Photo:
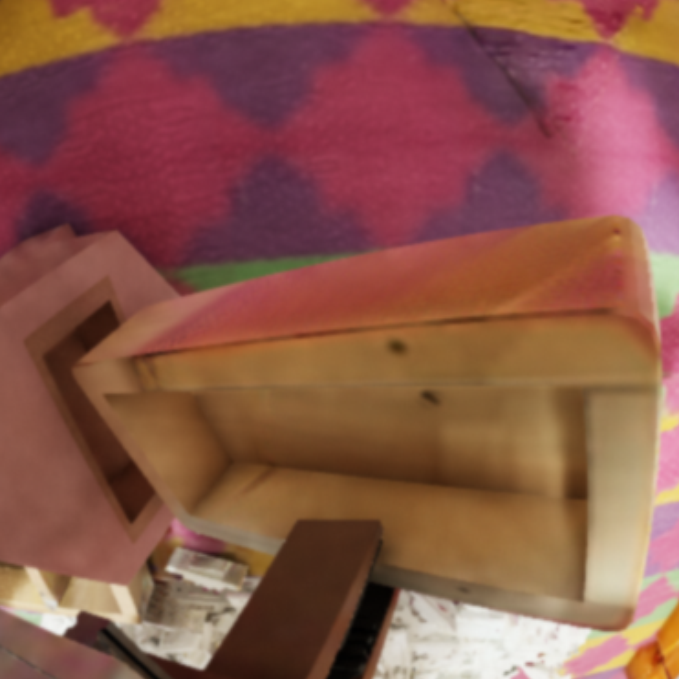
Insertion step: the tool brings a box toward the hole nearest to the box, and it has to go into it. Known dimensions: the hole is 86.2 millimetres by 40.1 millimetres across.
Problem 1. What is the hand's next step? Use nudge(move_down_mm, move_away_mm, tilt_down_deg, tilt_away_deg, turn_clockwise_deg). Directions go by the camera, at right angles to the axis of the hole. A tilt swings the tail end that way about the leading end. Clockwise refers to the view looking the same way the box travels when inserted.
nudge(-0.5, -3.1, 2, 18, 2)
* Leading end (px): (160,424)
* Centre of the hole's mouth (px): (119,418)
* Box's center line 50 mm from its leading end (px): (252,429)
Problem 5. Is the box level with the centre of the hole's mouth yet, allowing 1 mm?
No
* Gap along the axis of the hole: 18.3 mm
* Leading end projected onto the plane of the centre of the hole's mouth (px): (124,420)
